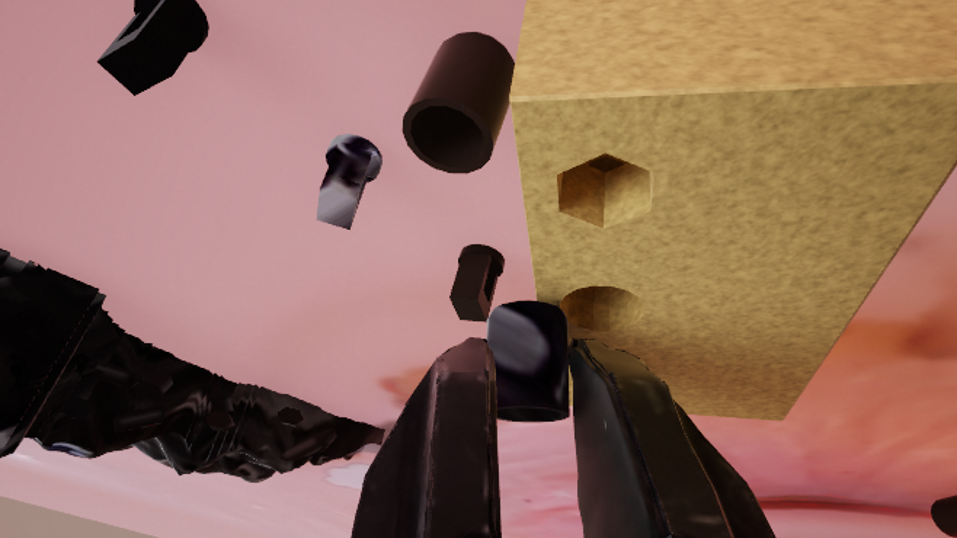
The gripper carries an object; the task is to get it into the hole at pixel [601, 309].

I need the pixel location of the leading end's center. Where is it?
(527, 306)

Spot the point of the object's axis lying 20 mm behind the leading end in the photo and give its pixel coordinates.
(526, 414)

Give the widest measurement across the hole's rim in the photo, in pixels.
85 px

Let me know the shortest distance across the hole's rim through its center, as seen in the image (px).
45 px

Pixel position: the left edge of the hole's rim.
(559, 306)

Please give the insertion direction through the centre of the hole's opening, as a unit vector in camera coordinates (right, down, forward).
[0.15, -0.82, 0.55]

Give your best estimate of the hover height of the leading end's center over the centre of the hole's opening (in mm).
1.3 mm

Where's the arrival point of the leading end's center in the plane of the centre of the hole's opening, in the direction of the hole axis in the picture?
(528, 300)

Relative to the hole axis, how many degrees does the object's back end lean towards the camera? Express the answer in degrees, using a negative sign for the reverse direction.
-12

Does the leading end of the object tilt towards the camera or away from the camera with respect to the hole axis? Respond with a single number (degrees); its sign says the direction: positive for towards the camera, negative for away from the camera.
12

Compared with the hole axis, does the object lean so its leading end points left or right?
left

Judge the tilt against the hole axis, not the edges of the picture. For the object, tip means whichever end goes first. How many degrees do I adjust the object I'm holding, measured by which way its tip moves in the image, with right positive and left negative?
5°

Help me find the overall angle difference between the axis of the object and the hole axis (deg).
13 degrees
